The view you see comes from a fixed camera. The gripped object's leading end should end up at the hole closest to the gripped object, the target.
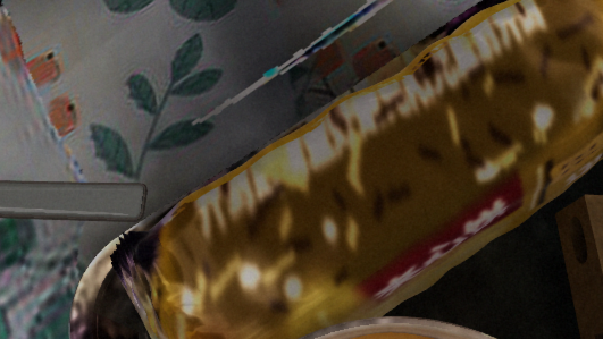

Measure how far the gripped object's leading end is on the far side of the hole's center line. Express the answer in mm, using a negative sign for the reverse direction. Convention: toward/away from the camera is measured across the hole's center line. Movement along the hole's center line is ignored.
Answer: 9.1
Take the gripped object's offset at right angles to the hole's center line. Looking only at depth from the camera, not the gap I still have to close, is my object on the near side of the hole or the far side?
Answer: It's on the far side.
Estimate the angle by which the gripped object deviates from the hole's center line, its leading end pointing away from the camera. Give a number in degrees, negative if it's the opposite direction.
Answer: -5
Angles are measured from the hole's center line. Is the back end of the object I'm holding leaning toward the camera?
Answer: No.
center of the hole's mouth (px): (578, 240)
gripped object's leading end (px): (146, 202)
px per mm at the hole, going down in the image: 3.3
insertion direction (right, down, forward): [0.98, 0.07, 0.17]
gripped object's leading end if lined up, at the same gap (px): (140, 221)
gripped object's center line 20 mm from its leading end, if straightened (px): (72, 198)
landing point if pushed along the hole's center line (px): (561, 222)
